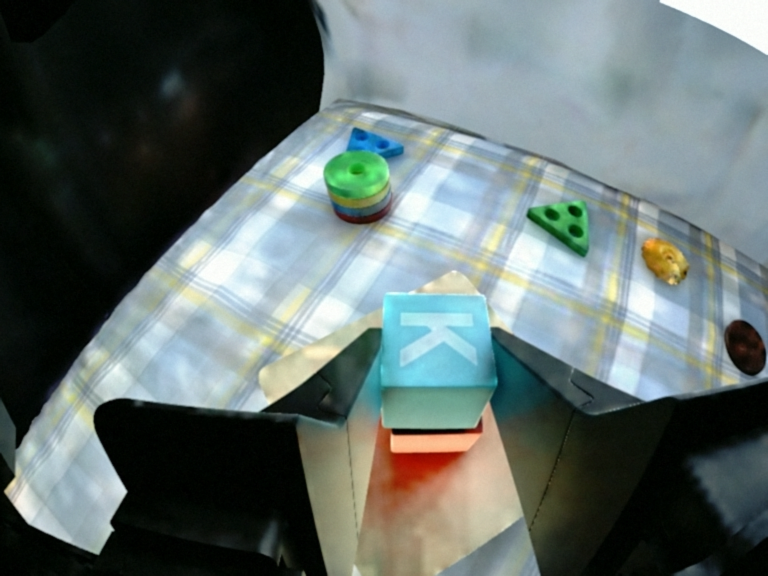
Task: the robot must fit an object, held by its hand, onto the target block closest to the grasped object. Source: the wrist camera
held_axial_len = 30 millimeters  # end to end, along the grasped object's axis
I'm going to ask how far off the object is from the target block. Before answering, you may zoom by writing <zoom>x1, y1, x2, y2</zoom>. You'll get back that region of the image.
<zoom>350, 310, 550, 510</zoom>
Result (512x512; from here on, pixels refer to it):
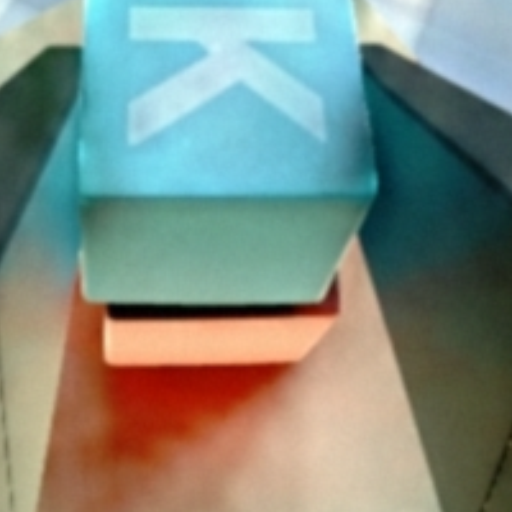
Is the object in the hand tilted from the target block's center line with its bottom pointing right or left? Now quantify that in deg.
right, 1°
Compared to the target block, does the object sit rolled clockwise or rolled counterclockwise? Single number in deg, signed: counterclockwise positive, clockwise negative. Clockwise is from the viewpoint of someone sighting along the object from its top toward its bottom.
-1
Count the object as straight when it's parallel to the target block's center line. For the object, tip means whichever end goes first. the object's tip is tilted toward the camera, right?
yes
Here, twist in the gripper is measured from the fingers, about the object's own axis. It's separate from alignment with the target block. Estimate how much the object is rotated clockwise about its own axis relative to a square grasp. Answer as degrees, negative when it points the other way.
2
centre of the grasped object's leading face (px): (201, 198)
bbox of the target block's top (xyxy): [104, 102, 345, 322]
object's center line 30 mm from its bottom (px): (224, 69)
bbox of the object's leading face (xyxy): [82, 98, 321, 304]
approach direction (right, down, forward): [0.02, 0.56, 0.83]
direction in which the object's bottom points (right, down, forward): [0.02, 0.65, 0.76]
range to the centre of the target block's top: 13.1 cm
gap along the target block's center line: 1.5 mm
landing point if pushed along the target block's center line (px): (200, 202)
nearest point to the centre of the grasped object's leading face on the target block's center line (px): (222, 205)
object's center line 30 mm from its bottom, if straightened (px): (225, 95)
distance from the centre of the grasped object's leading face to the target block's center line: 2.9 mm
